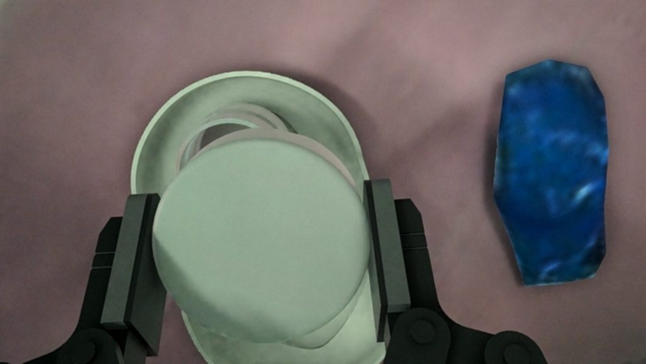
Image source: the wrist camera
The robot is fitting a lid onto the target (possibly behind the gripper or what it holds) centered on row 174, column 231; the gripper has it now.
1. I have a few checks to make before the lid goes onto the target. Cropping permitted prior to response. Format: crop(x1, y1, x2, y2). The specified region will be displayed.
crop(120, 4, 480, 364)
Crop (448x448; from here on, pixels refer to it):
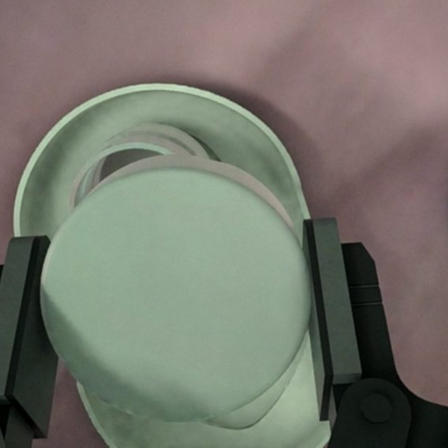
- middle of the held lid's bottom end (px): (182, 273)
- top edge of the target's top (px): (135, 141)
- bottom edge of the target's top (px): (141, 280)
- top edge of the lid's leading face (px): (179, 153)
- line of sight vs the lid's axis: 19 degrees
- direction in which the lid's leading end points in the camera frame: [-0.03, -0.25, 0.97]
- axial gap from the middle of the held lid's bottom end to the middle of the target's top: 64.4 mm
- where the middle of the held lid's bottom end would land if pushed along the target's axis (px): (198, 209)
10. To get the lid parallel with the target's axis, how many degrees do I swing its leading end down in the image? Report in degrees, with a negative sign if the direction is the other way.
0
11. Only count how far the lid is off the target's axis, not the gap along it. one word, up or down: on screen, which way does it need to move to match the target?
down
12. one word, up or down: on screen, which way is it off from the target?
up
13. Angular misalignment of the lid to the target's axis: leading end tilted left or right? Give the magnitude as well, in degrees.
0 degrees
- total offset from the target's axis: 19.2 mm
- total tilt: 0 degrees
